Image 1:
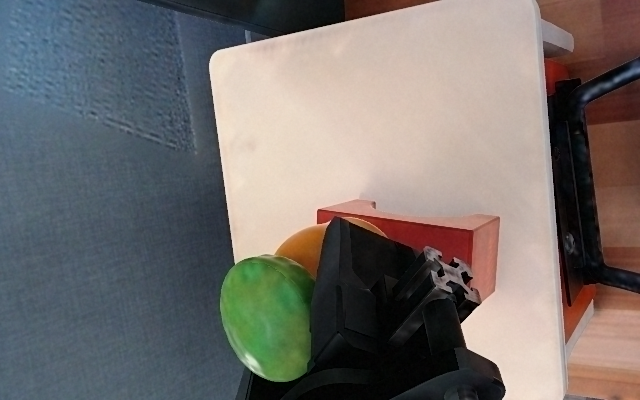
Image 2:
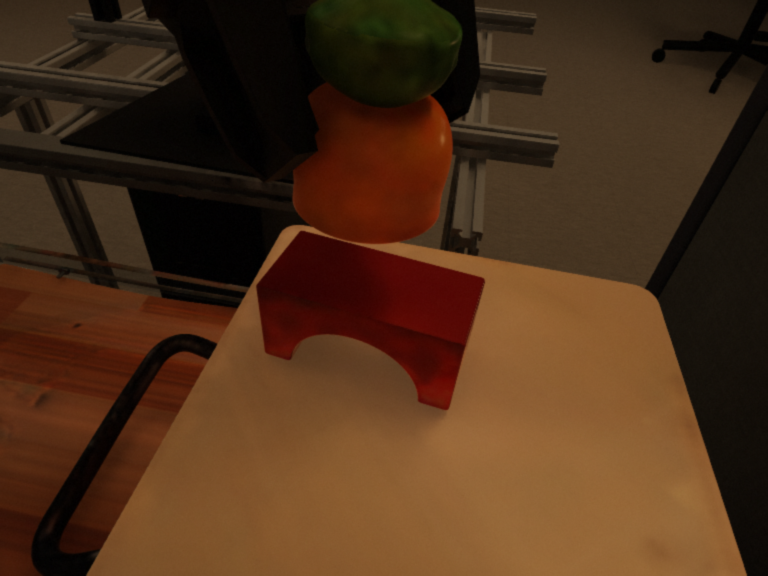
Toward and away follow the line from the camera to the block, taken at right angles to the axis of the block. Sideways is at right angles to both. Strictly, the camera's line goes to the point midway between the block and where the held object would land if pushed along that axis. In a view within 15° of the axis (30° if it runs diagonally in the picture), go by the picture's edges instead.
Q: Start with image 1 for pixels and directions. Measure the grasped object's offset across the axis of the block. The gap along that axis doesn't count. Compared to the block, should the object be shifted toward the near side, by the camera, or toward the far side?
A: Toward the far side, 2.9 mm.

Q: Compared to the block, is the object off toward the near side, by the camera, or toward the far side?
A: Toward the near side, 2.9 mm.

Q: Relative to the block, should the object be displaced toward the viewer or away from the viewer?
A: Away from the viewer

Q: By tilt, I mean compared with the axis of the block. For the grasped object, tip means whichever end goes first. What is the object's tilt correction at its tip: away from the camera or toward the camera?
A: The tip needs 3° away from the camera.

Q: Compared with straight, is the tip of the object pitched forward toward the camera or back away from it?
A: The tip is pitched forward toward the camera.

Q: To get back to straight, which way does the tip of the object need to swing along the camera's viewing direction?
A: Away from the camera
